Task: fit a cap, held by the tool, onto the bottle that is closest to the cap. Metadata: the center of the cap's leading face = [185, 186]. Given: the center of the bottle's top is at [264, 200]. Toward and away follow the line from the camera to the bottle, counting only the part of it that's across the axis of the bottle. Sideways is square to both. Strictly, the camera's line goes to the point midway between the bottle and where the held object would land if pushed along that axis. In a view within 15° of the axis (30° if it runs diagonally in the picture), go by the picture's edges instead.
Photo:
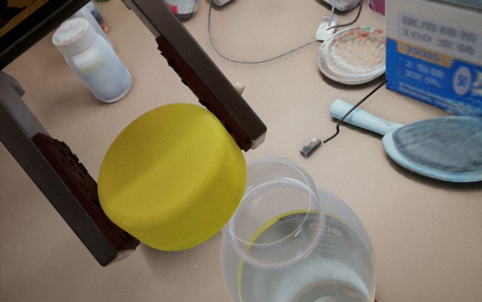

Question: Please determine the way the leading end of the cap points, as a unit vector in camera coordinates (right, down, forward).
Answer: [0.37, 0.51, 0.78]
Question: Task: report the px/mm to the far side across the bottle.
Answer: 2.5
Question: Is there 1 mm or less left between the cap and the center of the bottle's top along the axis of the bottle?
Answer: No
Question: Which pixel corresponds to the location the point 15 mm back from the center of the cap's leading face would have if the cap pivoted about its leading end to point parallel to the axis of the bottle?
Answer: [163, 159]
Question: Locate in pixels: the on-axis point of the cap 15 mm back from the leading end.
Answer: [159, 161]
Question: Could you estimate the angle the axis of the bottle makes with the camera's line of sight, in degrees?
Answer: 30.4°
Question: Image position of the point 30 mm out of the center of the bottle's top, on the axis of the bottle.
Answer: [239, 154]
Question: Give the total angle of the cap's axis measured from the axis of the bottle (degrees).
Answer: 4.9°
